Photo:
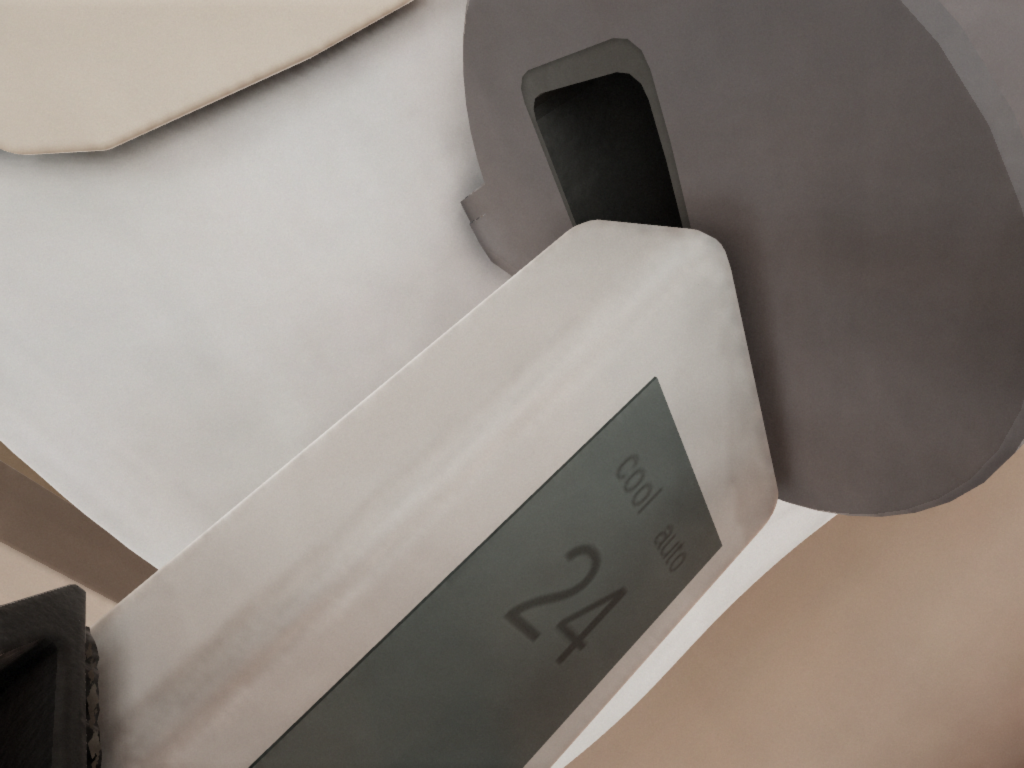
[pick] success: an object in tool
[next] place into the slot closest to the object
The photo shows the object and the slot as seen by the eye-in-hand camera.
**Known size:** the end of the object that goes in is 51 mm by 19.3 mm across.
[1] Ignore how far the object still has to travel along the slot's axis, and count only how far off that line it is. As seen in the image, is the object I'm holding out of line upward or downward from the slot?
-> downward
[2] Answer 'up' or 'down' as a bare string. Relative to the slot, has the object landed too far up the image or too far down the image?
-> down
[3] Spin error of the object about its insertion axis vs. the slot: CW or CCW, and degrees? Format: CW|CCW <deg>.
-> CW 1.5
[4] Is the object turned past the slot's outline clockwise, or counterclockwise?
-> clockwise
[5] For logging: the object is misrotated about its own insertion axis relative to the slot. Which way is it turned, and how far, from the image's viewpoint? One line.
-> clockwise 1.5 degrees
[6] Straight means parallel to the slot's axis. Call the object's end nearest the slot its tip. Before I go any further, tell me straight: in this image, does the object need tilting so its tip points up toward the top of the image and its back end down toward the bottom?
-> No
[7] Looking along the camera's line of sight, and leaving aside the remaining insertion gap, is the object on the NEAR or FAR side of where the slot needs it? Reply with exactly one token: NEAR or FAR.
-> NEAR
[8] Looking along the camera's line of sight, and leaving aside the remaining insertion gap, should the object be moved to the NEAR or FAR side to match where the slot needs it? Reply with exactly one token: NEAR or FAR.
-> FAR
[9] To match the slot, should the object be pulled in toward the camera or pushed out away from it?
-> Pushed out
